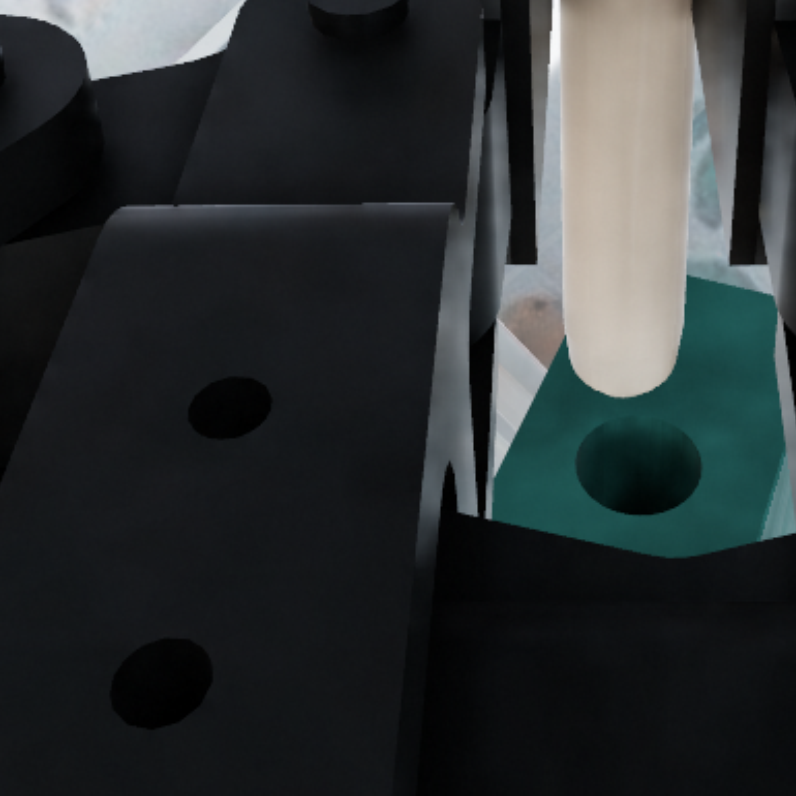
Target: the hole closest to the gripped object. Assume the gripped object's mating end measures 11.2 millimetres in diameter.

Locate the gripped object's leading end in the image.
(622, 379)
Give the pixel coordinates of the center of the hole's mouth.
(638, 463)
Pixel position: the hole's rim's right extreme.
(702, 466)
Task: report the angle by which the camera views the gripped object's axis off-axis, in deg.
45
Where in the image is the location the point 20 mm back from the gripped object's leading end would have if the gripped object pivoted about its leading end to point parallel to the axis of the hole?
(627, 217)
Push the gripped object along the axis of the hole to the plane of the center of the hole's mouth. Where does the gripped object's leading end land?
(620, 451)
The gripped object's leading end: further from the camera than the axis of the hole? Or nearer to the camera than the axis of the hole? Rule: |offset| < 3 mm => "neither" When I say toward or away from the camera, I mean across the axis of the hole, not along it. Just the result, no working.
neither
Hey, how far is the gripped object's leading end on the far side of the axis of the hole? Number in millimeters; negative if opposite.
1.5
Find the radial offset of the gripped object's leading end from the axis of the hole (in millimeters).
2.3
